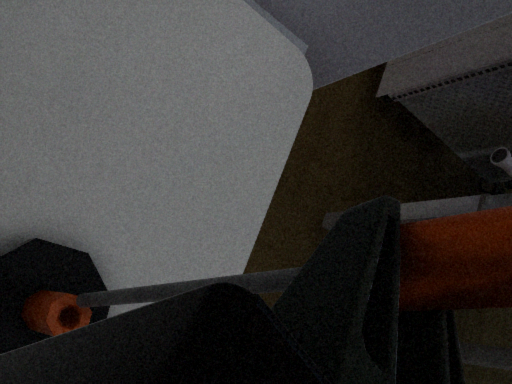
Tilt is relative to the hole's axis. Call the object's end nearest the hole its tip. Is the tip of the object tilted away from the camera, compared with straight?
No
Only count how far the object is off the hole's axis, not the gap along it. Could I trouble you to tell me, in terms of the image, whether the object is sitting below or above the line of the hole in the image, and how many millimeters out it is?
Above, 7.6 mm
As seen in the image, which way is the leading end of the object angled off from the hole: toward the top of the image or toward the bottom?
bottom
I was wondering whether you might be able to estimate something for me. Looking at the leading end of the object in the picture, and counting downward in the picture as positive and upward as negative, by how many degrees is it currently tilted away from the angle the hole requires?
+5.9°
